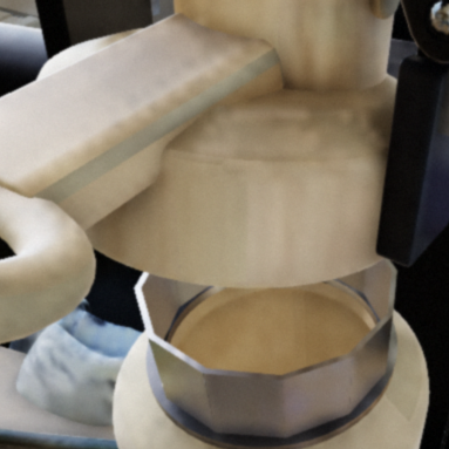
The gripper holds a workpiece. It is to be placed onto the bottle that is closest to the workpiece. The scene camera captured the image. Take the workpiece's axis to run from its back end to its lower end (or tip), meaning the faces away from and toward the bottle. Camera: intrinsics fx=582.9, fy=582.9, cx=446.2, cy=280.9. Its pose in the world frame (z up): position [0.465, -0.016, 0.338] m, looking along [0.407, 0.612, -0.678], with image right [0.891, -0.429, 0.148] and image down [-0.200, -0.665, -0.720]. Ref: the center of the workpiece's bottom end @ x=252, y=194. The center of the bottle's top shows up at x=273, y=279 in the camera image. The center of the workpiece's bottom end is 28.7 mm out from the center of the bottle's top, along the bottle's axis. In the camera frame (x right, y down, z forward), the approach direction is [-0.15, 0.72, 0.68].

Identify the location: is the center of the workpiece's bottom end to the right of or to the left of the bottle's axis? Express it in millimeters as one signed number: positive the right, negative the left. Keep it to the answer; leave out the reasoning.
-3

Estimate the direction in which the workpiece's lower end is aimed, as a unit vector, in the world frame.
[-0.11, -0.12, -0.99]

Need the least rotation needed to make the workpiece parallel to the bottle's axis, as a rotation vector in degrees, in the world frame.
[7, -6, 0]

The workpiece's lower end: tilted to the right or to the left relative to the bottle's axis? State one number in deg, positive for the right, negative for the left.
-5

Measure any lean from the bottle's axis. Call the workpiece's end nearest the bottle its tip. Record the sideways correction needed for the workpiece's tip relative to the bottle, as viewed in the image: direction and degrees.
Right, 5°

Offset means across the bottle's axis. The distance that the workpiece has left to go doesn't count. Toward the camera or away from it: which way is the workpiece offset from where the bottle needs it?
Toward

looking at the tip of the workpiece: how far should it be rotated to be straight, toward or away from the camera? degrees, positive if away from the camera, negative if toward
+8°

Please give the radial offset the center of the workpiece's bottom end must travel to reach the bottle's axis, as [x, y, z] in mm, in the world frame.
[3.5, 2.6, 0.0]

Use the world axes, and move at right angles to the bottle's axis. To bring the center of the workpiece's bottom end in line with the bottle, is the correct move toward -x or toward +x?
+x
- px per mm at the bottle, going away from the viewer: 2.7
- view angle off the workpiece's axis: 62°
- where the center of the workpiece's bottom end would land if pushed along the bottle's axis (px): x=261, y=289
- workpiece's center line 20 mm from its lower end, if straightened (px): x=244, y=108
